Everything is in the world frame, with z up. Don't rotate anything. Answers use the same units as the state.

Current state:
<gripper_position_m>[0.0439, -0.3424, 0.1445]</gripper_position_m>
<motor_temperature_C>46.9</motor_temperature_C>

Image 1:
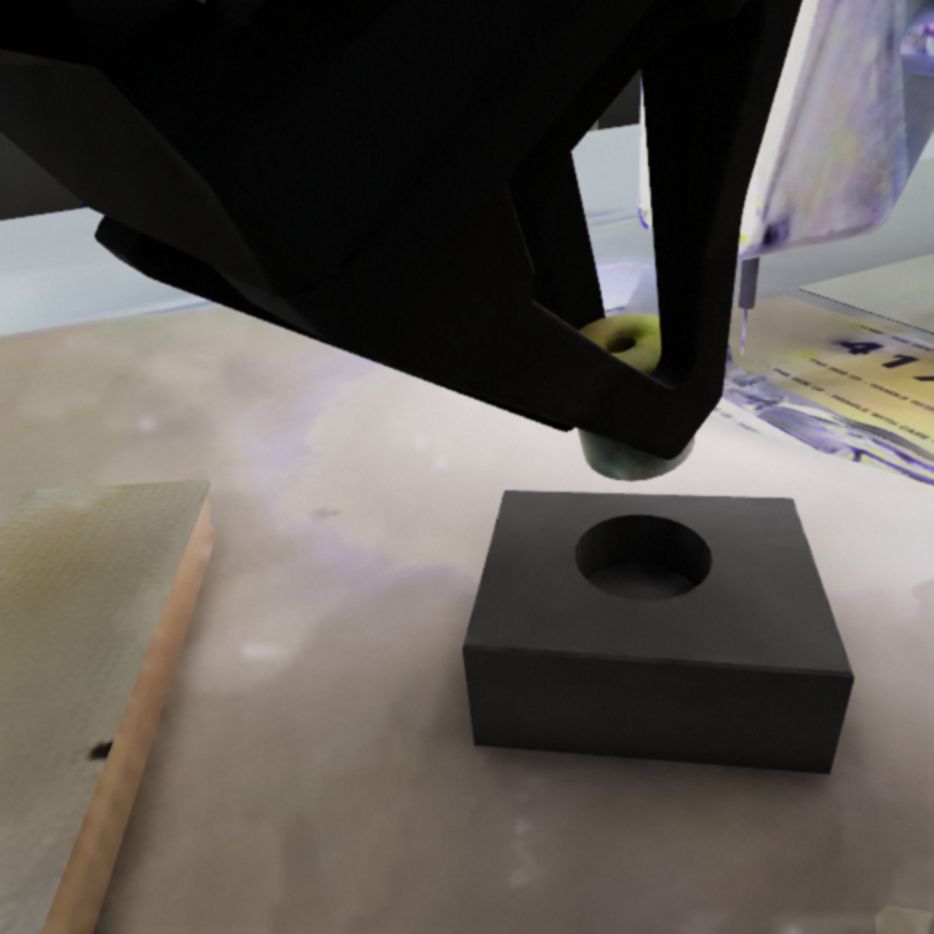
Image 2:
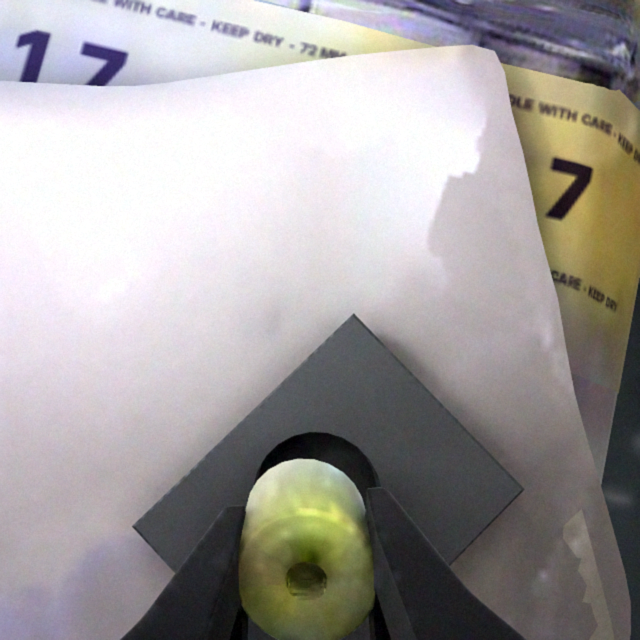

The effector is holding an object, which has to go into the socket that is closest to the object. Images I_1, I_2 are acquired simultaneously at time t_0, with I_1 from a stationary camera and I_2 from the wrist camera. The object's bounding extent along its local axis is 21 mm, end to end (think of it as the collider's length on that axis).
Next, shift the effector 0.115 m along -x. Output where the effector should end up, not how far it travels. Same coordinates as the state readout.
[-0.0711, -0.3424, 0.1445]
